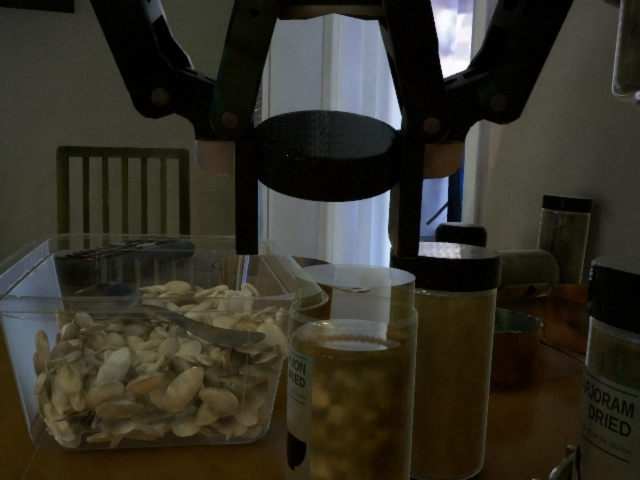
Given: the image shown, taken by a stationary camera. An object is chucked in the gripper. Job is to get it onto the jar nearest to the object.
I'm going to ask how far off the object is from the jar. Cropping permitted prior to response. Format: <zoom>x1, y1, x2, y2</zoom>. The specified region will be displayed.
<zoom>200, 90, 490, 380</zoom>
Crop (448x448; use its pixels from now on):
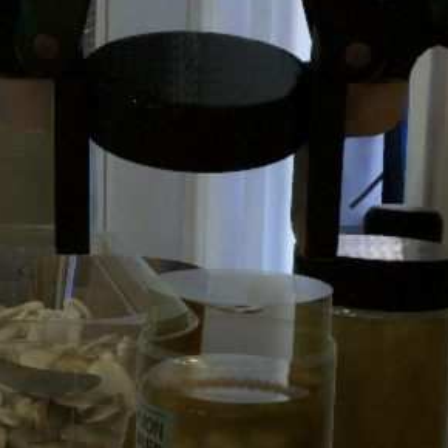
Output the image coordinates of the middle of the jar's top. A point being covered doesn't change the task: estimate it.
(239, 284)
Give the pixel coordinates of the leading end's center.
(195, 125)
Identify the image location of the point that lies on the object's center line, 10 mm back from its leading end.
(197, 78)
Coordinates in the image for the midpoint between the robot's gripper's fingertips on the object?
(192, 247)
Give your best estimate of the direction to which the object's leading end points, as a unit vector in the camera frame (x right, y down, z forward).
[-0.05, 0.88, 0.48]
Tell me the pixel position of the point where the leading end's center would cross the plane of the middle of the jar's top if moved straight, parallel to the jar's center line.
(188, 290)
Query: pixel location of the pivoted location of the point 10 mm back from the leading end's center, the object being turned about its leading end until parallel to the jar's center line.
(197, 74)
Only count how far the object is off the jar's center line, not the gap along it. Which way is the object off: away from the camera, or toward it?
toward
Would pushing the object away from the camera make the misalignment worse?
No
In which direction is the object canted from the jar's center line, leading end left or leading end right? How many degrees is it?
left, 1°
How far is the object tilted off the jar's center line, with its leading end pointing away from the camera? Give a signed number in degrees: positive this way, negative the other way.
20
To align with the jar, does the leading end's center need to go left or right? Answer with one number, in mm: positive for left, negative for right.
-10
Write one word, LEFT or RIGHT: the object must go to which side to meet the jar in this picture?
RIGHT
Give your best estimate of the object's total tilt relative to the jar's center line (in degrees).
20°
